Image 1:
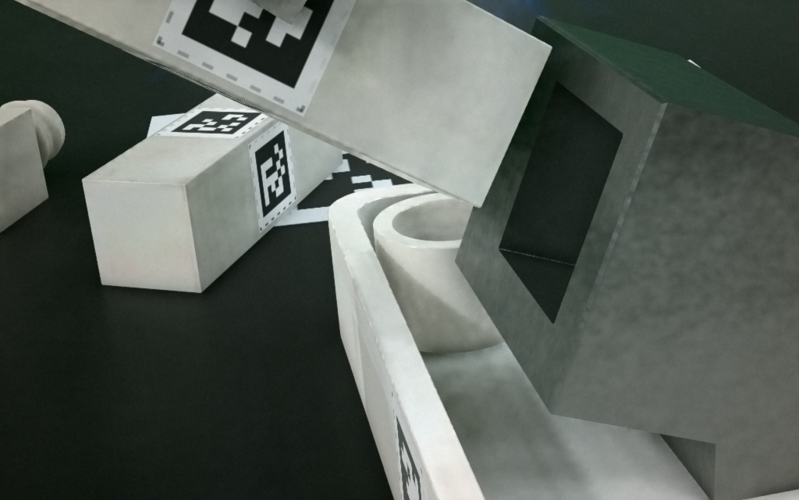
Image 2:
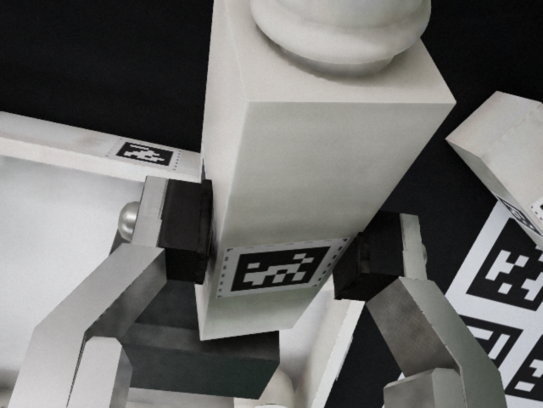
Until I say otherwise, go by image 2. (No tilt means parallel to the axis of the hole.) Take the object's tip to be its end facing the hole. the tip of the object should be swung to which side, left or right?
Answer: left

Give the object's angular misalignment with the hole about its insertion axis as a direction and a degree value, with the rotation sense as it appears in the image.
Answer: anticlockwise 13 deg

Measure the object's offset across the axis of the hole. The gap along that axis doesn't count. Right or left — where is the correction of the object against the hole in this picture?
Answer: Left

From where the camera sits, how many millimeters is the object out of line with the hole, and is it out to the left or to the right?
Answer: 21 mm, to the right

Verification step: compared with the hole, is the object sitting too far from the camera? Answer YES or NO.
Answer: NO

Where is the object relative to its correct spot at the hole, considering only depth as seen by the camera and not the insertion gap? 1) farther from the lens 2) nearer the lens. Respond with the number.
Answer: 2

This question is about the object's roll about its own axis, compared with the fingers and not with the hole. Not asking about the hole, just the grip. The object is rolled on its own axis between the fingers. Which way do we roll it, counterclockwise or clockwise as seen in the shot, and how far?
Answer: Clockwise, 13°

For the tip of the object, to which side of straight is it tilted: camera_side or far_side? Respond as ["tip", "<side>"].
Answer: ["tip", "far_side"]

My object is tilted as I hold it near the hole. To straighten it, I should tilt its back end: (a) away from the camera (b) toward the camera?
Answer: a
